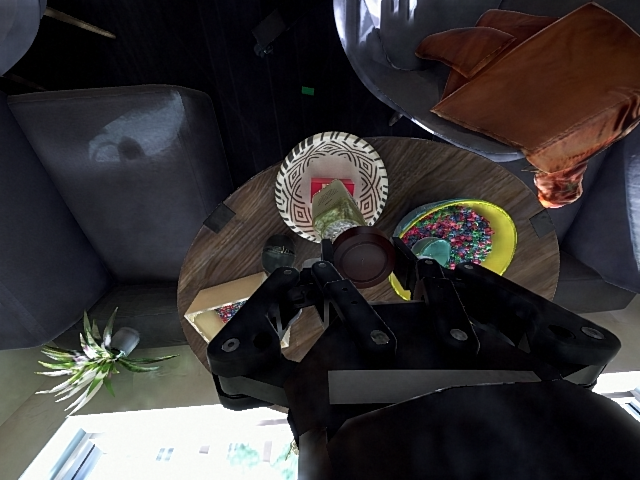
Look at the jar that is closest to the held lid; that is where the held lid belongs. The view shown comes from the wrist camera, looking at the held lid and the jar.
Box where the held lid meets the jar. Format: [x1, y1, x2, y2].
[290, 190, 410, 310]
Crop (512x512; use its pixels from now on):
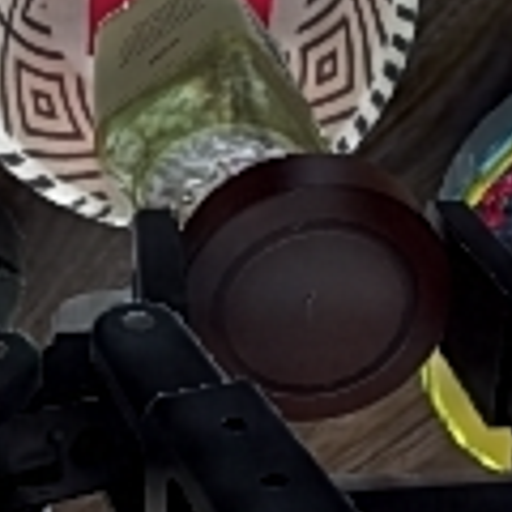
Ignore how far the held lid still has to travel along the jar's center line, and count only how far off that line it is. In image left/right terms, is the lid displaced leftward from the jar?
No
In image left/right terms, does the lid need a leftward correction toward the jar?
Yes
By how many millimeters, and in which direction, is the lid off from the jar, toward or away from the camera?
2 mm toward the camera
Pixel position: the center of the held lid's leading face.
(300, 272)
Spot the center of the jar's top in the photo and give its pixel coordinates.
(230, 212)
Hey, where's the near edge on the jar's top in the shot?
(203, 127)
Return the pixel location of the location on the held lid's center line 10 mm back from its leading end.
(311, 304)
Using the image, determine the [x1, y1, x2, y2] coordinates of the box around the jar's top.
[135, 123, 325, 292]
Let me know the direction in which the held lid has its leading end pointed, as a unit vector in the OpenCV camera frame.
[-0.03, -0.47, 0.88]
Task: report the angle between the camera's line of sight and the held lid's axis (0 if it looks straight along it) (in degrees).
34°
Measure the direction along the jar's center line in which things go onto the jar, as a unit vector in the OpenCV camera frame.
[-0.03, -0.48, 0.88]
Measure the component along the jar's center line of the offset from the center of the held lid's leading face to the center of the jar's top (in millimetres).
31 mm
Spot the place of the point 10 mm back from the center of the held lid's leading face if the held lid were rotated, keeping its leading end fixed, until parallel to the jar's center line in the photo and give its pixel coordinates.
(311, 305)
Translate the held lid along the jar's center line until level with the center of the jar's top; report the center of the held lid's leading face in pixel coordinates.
(271, 188)
